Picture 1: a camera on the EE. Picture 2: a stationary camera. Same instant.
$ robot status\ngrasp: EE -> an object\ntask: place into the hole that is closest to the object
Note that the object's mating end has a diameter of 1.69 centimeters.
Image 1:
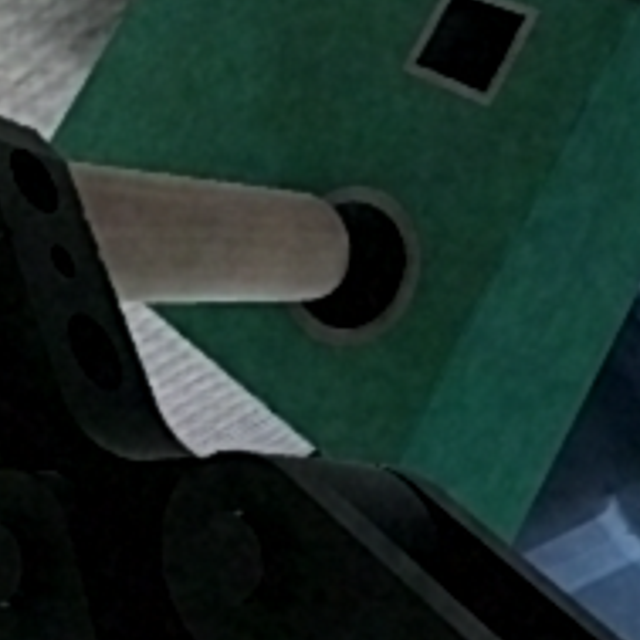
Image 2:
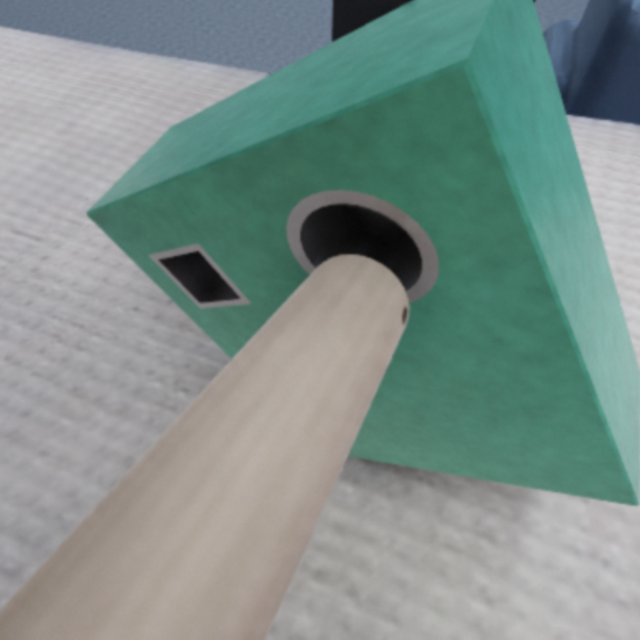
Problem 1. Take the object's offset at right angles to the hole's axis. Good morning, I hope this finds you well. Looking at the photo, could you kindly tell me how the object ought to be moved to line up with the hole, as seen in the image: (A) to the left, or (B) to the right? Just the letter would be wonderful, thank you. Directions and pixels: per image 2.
A
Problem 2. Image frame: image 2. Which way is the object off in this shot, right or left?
It's off to the right.
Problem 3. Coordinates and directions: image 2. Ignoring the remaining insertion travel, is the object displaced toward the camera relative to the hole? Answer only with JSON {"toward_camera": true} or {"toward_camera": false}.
{"toward_camera": false}
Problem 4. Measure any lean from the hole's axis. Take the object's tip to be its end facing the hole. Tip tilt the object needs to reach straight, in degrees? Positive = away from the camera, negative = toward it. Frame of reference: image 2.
-22°
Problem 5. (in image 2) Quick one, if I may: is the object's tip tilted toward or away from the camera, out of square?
Away
